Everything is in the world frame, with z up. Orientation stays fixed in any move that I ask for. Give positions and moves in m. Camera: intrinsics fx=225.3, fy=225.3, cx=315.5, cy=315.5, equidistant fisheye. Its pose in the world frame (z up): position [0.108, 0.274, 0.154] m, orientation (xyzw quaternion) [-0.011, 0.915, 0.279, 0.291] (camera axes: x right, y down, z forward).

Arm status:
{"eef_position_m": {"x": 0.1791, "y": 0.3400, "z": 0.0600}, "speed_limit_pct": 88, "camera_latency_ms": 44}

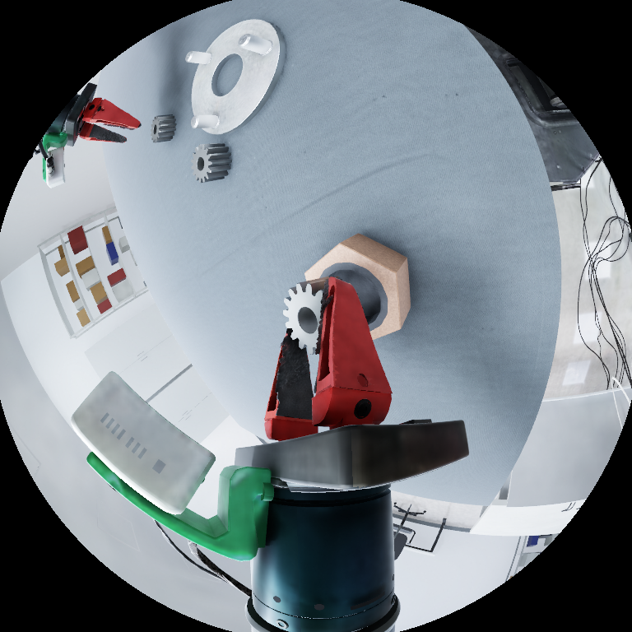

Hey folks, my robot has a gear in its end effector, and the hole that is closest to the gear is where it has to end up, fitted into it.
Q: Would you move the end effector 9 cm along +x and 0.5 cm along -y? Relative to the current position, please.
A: {"x": 0.0900, "y": -0.0050, "z": 0.0000}
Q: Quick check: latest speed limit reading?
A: 88%
